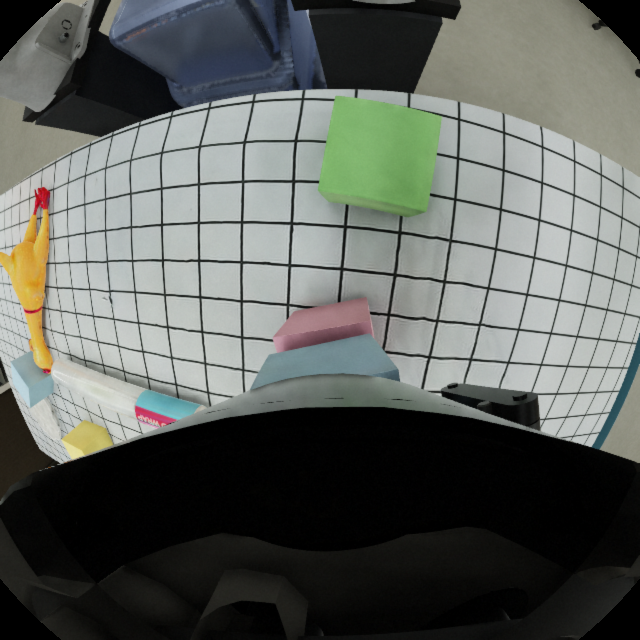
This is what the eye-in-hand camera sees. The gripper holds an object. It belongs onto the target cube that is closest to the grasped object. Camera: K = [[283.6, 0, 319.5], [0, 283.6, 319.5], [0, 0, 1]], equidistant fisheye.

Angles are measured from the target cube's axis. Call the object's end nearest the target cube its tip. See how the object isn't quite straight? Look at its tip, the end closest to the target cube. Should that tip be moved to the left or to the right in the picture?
Right
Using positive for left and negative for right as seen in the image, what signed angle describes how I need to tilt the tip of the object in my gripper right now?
-7°
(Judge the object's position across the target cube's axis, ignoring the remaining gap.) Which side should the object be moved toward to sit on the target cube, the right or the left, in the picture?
left
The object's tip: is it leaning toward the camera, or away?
away
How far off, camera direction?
7 mm too far from the camera.
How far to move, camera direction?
7 mm toward the camera.
